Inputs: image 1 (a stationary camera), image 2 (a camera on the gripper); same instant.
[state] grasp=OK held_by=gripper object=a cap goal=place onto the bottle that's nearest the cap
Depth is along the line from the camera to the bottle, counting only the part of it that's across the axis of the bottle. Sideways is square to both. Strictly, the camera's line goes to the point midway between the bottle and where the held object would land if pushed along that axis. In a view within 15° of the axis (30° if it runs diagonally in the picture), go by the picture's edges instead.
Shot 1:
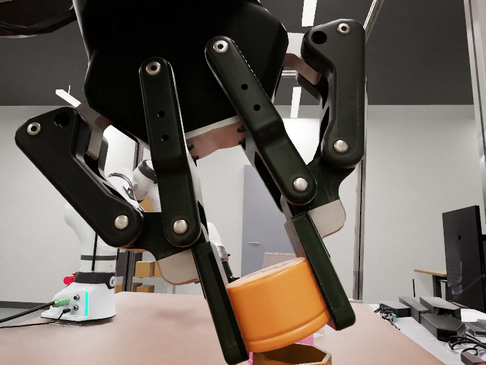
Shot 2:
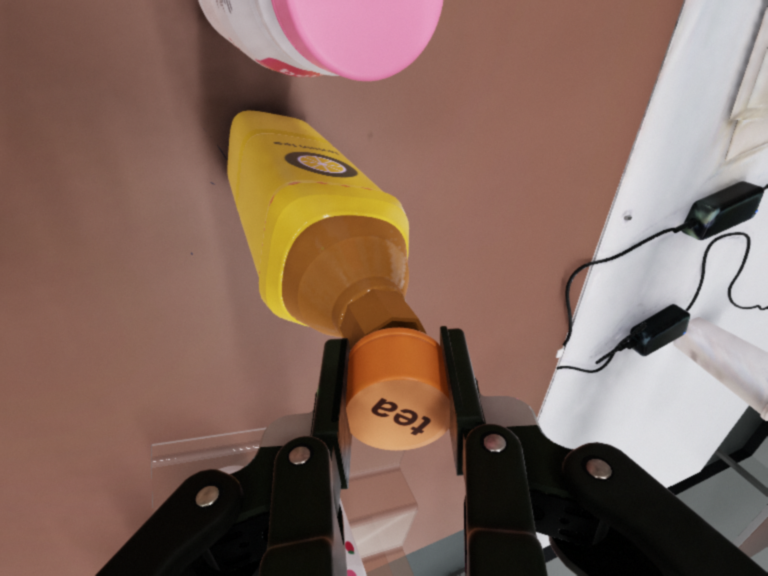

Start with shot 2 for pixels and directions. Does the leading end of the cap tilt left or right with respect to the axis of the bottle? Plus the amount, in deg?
Right, 20°
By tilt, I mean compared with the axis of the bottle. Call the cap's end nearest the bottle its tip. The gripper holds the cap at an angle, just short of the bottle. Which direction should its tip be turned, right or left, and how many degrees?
Left, 20 degrees
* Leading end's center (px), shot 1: (287, 331)
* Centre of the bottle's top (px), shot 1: (292, 352)
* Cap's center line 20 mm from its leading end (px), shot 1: (265, 273)
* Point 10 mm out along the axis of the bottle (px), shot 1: (292, 320)
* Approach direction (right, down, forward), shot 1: [-0.03, 0.98, -0.18]
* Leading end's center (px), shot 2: (396, 363)
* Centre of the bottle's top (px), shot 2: (393, 348)
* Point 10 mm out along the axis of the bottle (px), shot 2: (406, 368)
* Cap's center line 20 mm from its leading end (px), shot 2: (398, 415)
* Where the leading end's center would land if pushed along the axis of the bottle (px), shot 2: (388, 350)
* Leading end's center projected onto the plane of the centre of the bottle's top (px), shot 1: (287, 352)
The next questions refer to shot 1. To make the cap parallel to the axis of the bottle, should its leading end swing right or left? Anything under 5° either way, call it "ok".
Left
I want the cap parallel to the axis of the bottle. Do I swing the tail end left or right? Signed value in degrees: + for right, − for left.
22
